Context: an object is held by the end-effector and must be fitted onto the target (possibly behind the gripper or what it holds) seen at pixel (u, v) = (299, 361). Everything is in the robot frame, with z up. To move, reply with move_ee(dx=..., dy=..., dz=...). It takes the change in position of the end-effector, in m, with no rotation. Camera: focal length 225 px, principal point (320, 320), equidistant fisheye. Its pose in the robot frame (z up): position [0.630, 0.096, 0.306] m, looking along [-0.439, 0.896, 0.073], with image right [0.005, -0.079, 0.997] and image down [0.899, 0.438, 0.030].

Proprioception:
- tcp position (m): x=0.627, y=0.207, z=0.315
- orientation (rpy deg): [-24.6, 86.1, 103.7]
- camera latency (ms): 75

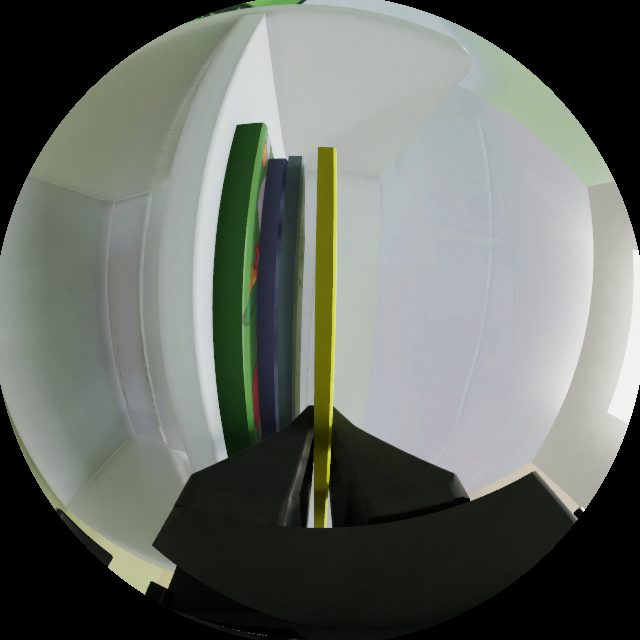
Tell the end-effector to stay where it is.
move_ee(dx=0.000, dy=0.000, dz=0.000)
